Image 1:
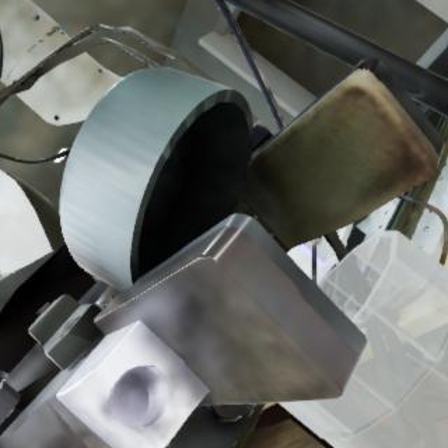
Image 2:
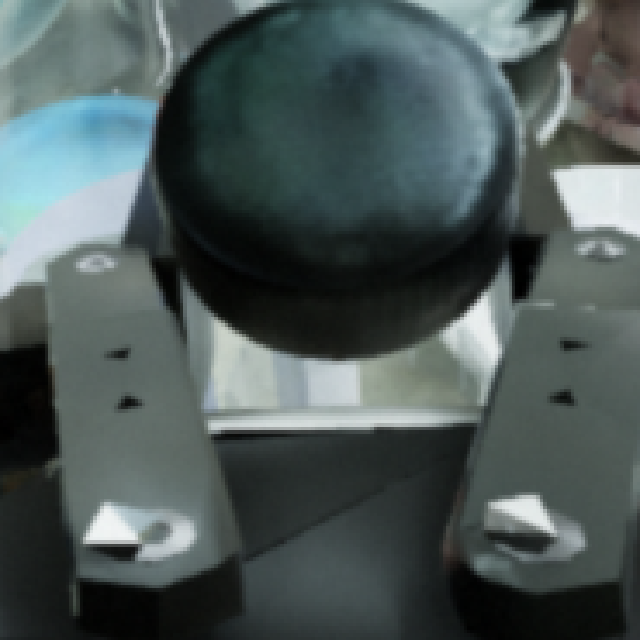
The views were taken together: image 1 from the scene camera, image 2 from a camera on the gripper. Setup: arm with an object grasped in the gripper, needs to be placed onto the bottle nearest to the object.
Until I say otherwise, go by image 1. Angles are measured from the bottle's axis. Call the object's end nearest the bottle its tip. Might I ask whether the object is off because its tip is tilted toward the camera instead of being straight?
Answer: Yes
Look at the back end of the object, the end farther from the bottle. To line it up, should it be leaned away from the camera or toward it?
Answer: Toward it
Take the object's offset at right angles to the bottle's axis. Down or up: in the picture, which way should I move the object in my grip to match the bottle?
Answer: down
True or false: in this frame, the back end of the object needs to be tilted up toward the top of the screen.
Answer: True
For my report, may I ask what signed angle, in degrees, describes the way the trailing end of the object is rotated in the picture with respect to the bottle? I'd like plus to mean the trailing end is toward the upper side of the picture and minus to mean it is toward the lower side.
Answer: -14°
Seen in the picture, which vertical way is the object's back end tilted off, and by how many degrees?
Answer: Down, 14°
